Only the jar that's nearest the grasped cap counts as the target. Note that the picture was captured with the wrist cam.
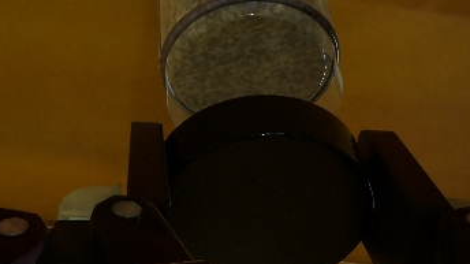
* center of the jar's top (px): [254, 99]
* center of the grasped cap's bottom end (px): [255, 176]
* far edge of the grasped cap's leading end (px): [266, 246]
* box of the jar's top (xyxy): [167, 32, 343, 155]
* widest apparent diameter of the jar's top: 177 px
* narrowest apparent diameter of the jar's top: 122 px
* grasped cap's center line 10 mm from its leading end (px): [261, 210]
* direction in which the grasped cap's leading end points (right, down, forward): [0.02, -0.58, 0.82]
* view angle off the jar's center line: 45 degrees
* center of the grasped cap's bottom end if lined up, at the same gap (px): [264, 164]
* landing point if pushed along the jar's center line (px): [245, 111]
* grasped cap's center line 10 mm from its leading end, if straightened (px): [260, 214]

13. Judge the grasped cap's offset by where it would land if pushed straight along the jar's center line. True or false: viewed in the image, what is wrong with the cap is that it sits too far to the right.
False

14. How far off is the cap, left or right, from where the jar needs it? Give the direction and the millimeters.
2 mm left

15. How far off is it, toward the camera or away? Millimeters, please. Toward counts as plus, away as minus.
-4 mm

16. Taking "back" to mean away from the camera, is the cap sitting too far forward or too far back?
too far back

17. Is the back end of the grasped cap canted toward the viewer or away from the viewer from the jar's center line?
toward

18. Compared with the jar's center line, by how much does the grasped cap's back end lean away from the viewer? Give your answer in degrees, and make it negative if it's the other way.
-7

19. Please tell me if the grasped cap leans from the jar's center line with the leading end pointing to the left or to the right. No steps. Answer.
left

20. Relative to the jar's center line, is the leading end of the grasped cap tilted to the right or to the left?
left
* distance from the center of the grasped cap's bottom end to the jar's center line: 4 mm
